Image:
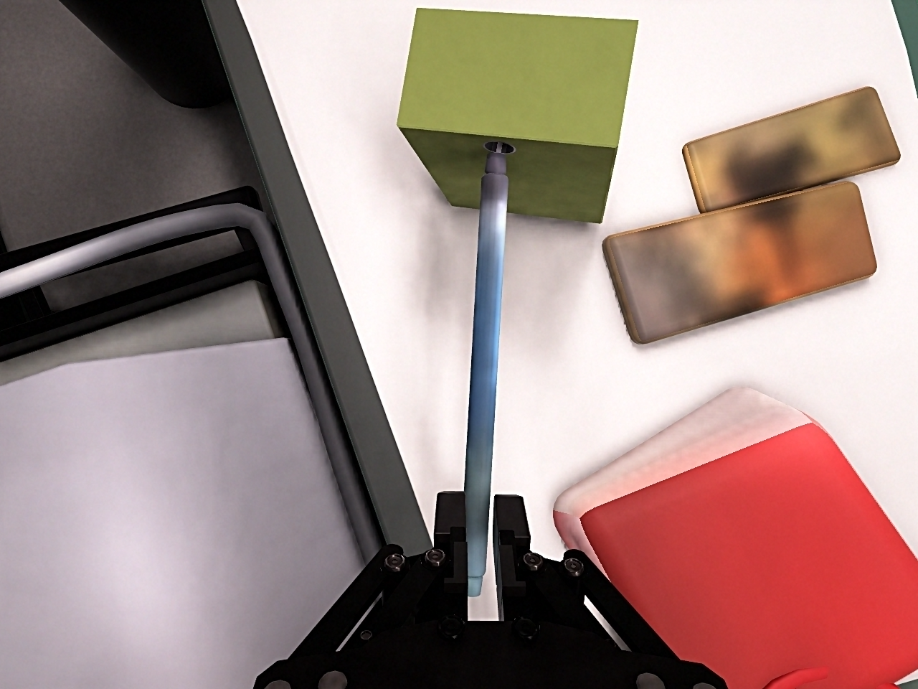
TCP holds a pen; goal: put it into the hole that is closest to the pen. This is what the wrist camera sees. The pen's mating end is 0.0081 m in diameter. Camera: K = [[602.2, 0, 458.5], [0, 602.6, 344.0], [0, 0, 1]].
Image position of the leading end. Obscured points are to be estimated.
(496, 155)

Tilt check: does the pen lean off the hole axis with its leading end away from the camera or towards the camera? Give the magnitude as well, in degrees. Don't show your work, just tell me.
Towards, 3 deg

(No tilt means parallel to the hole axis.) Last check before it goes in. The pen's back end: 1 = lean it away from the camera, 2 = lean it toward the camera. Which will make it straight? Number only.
2

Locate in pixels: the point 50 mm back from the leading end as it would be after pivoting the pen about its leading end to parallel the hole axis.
(468, 321)

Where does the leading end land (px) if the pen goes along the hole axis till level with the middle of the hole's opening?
(497, 147)

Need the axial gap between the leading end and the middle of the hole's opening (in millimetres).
2.3 mm

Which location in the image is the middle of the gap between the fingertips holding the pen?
(478, 505)

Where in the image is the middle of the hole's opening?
(499, 147)

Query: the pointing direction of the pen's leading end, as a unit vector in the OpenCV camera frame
[0.06, -1.00, -0.03]

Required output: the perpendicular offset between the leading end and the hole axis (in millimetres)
0.6 mm
